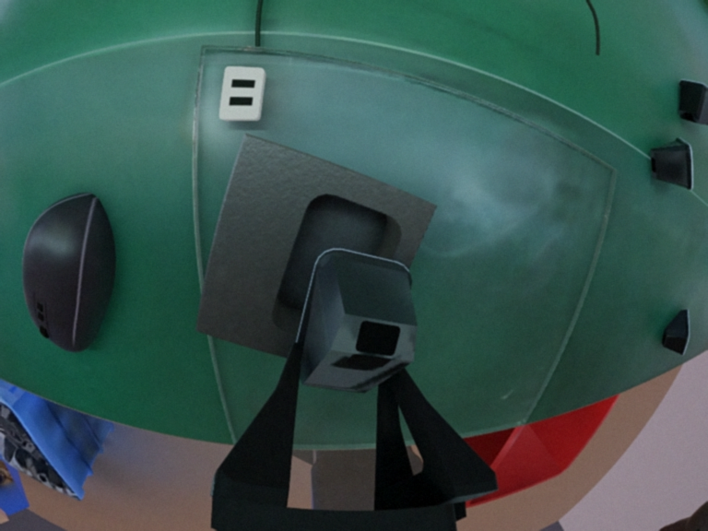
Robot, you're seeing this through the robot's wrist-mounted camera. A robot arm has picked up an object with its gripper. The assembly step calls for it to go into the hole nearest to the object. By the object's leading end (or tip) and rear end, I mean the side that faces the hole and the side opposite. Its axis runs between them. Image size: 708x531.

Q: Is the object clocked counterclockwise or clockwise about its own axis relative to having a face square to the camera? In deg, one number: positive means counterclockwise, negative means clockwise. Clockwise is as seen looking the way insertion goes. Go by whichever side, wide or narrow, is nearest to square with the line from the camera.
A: -25
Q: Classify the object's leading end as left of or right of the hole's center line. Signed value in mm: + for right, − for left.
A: +2
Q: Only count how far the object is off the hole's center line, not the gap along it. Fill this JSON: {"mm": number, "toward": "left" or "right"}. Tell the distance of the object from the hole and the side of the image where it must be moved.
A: {"mm": 2, "toward": "left"}
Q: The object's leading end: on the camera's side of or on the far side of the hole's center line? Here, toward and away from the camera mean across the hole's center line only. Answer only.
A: Far side
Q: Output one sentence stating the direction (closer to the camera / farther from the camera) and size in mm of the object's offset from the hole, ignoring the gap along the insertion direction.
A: The object is 22 mm farther from the camera.
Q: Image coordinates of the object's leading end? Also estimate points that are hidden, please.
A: (348, 321)
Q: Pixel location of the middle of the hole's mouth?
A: (334, 277)
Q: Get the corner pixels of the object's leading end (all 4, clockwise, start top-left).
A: (320, 242), (415, 265), (369, 379), (289, 368)
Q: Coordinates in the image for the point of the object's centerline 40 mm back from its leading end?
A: (359, 377)
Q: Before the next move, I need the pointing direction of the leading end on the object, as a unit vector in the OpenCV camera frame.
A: [-0.12, -0.37, 0.92]
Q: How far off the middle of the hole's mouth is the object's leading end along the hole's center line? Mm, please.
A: 4 mm
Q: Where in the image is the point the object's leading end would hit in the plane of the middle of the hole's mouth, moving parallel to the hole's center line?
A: (347, 317)
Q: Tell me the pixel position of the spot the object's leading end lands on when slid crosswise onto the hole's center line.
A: (334, 280)
